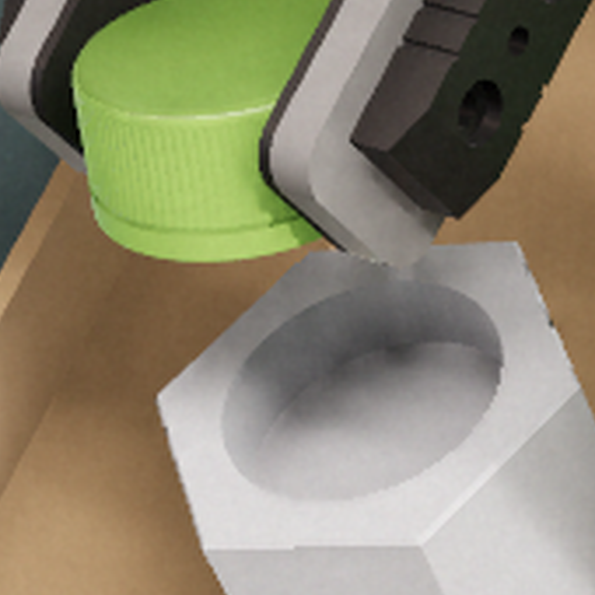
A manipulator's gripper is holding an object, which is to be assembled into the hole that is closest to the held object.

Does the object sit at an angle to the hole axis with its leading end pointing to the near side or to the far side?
near side
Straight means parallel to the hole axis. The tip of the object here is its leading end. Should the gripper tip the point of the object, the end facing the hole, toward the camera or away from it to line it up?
Away from it
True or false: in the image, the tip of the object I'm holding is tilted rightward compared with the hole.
False
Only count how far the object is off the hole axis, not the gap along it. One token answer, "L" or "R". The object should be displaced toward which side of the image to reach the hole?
R
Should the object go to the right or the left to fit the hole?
It should go to the right.
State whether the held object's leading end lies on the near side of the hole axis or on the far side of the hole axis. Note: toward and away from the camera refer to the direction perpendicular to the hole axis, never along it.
near side
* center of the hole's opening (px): (361, 389)
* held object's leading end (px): (244, 186)
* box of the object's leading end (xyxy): [94, 113, 395, 262]
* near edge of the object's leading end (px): (283, 252)
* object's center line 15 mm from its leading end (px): (220, 51)
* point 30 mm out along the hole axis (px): (264, 187)
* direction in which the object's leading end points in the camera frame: [0.14, 0.86, 0.49]
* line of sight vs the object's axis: 62.3°
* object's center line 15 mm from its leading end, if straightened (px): (191, 77)
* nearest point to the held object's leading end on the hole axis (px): (257, 173)
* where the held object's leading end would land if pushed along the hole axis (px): (349, 401)
